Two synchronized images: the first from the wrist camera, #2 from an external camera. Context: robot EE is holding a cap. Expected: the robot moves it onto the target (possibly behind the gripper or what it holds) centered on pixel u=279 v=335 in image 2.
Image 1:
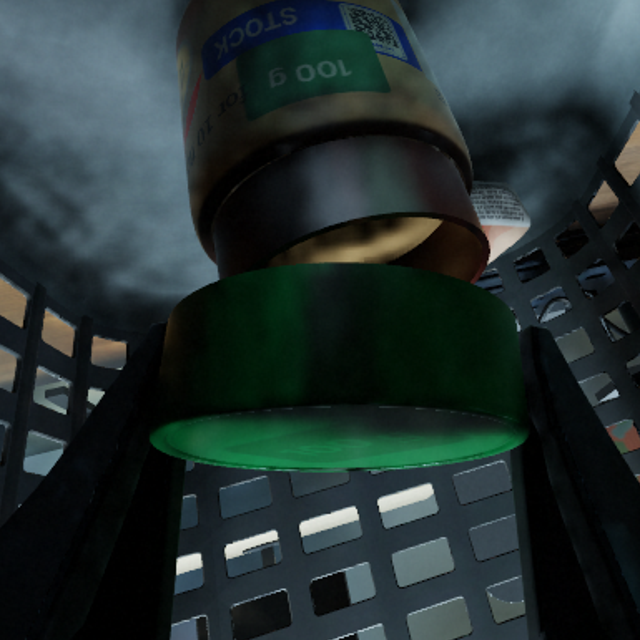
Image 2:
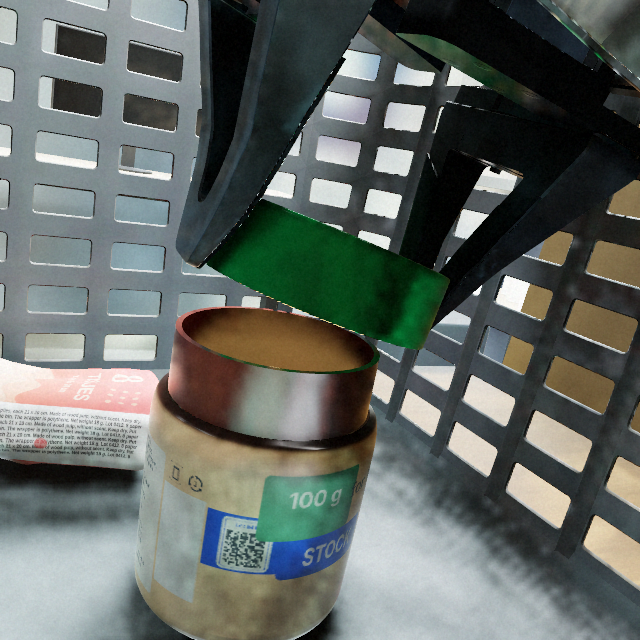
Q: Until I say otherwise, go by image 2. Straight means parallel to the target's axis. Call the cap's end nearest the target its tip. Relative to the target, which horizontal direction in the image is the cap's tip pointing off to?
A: Left
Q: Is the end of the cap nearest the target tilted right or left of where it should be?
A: left
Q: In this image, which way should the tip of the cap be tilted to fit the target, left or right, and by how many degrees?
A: Right, 12 degrees
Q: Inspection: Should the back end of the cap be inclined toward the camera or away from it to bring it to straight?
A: The back end should be inclined 7° toward the camera.
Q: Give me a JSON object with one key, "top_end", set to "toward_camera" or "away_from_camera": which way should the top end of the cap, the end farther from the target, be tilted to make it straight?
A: {"top_end": "toward_camera"}
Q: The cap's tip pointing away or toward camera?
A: toward
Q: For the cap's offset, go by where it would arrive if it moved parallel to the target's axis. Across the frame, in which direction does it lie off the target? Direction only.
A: right
